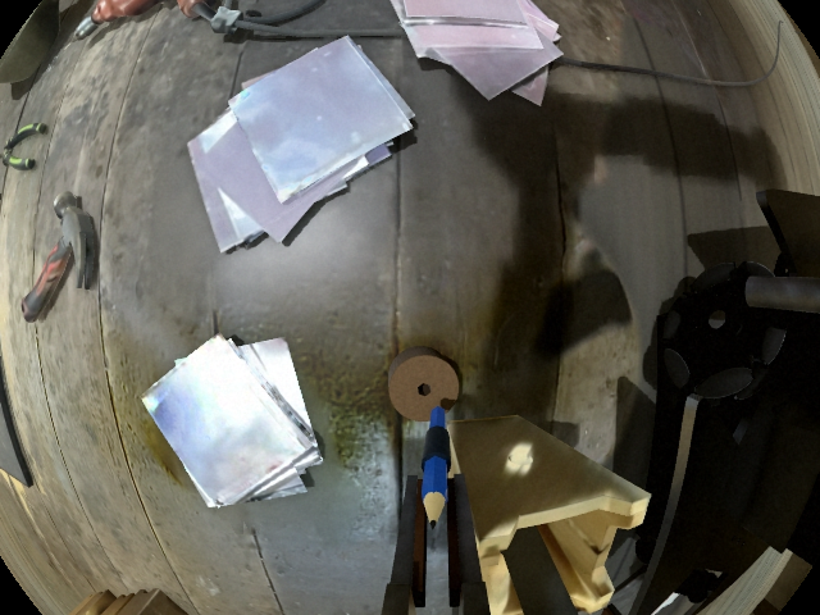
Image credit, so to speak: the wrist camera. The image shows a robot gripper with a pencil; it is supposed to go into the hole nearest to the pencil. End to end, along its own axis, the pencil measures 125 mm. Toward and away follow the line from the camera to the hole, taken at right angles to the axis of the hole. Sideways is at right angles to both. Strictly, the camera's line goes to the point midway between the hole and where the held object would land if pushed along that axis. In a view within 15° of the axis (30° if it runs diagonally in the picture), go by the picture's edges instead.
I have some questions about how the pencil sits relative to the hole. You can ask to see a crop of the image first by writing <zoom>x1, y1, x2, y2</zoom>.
<zoom>360, 350, 490, 480</zoom>
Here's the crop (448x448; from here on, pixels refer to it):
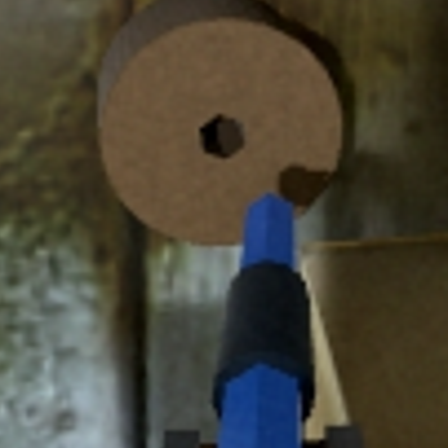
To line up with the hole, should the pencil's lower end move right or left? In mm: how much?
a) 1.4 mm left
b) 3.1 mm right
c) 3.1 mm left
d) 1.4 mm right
c
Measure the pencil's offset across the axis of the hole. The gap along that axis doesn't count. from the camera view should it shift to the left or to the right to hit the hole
to the left
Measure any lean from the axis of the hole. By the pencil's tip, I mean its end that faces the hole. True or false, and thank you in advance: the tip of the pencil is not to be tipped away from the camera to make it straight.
True
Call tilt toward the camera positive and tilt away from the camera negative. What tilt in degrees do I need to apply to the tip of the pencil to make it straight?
+10°
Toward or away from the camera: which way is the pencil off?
Away from the camera
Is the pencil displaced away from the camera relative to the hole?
Yes
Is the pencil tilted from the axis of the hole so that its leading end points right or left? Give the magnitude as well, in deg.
6° right
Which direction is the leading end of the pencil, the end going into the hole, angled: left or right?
right
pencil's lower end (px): [270, 216]
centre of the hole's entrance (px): [223, 136]
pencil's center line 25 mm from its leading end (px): [269, 257]
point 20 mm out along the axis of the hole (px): [234, 168]
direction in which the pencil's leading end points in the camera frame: [0.09, 0.05, 0.99]
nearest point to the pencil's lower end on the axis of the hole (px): [244, 196]
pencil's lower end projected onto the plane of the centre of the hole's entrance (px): [245, 154]
